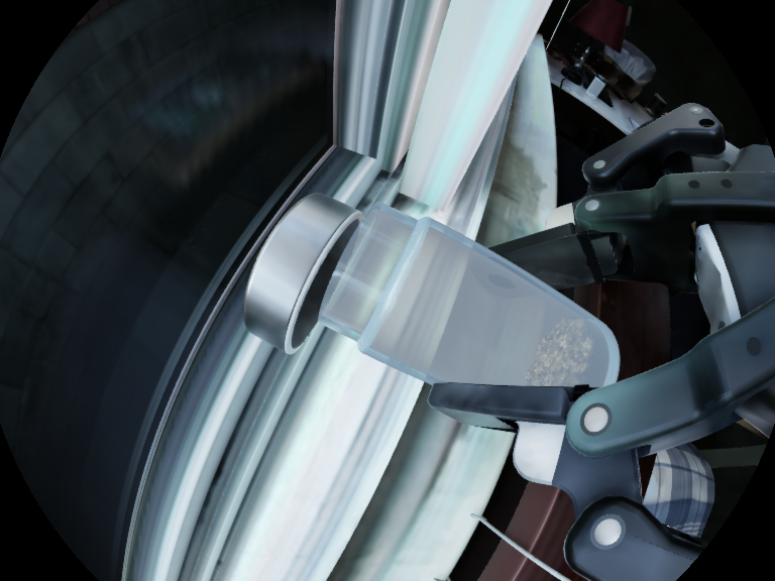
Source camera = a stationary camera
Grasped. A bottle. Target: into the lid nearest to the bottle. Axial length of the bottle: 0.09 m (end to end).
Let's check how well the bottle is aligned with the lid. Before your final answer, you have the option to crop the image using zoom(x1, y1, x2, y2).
zoom(140, 0, 570, 430)
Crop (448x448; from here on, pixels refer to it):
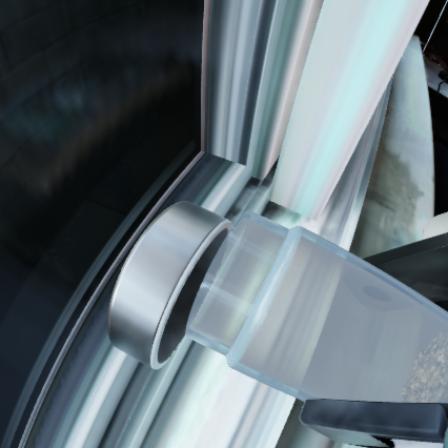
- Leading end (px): [218, 273]
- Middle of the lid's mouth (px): [194, 296]
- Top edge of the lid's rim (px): [229, 229]
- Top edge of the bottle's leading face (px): [249, 213]
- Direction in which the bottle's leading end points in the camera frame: [-0.90, -0.44, -0.03]
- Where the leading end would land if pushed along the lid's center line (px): [209, 269]
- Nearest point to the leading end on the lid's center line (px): [204, 301]
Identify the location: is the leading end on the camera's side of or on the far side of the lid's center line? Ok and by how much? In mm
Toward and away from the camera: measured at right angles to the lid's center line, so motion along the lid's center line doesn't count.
Far side, 2.1 mm
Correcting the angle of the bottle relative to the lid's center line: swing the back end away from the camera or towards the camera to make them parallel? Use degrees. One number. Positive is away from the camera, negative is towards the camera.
1
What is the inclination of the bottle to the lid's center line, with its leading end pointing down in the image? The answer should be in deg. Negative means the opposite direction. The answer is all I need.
0
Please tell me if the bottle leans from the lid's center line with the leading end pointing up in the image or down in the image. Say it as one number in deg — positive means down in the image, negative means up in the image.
0
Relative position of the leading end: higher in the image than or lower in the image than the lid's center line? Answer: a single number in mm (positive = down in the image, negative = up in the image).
-8.5
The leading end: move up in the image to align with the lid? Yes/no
No
